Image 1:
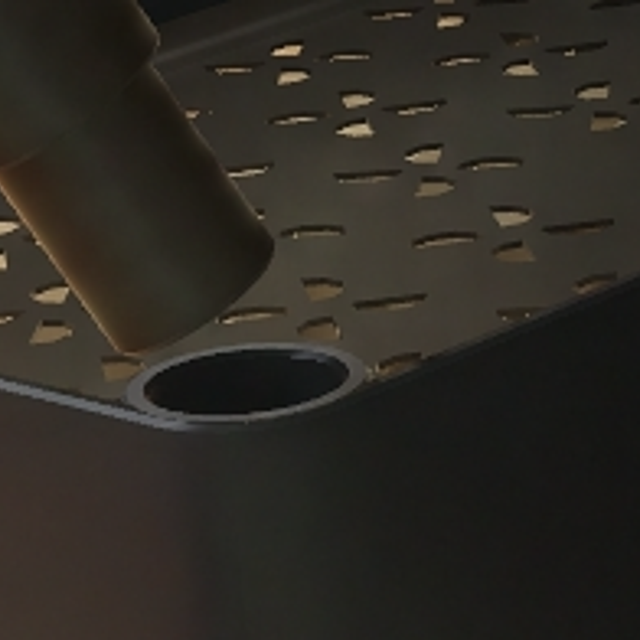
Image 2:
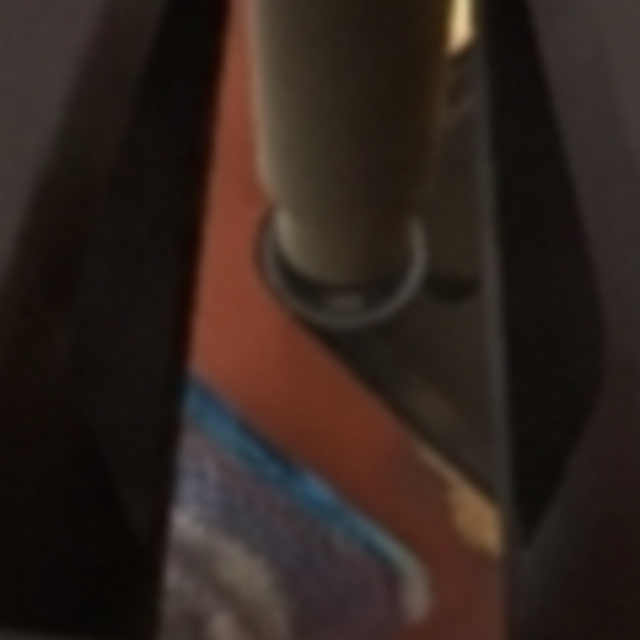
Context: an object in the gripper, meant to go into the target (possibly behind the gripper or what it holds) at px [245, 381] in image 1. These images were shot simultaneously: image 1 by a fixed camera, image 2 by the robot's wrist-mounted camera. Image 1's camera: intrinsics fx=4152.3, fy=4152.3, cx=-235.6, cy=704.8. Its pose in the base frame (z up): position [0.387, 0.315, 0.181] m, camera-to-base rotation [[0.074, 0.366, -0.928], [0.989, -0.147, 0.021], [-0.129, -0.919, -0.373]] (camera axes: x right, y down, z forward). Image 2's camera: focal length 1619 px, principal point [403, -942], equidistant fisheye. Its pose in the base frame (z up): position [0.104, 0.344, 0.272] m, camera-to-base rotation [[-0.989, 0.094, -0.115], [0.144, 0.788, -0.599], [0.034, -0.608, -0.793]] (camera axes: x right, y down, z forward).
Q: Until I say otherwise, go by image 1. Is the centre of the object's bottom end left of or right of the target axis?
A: left

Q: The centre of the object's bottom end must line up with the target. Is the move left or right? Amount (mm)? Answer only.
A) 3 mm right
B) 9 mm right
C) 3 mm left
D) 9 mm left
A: A

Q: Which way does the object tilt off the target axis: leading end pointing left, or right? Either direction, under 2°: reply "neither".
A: right

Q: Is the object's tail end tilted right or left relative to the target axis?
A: left

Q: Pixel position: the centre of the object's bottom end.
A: [199, 300]

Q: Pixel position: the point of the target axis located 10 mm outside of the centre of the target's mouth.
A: [233, 247]

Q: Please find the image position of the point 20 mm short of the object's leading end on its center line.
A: [39, 74]

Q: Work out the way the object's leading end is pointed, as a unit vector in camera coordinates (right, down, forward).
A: [0.59, 0.76, 0.27]

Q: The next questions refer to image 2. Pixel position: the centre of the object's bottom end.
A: [346, 232]

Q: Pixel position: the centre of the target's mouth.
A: [343, 252]

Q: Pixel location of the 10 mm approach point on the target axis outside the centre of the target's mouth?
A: [343, 260]

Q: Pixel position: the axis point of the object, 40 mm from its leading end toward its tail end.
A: [351, 45]

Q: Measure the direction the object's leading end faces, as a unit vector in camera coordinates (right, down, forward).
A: [-0.03, 0.91, 0.40]

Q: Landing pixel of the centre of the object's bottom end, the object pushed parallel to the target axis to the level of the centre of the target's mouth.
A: [346, 228]

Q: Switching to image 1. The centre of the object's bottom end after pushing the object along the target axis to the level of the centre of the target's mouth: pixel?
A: [207, 384]

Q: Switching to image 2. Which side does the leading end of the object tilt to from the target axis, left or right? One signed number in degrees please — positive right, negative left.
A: 0
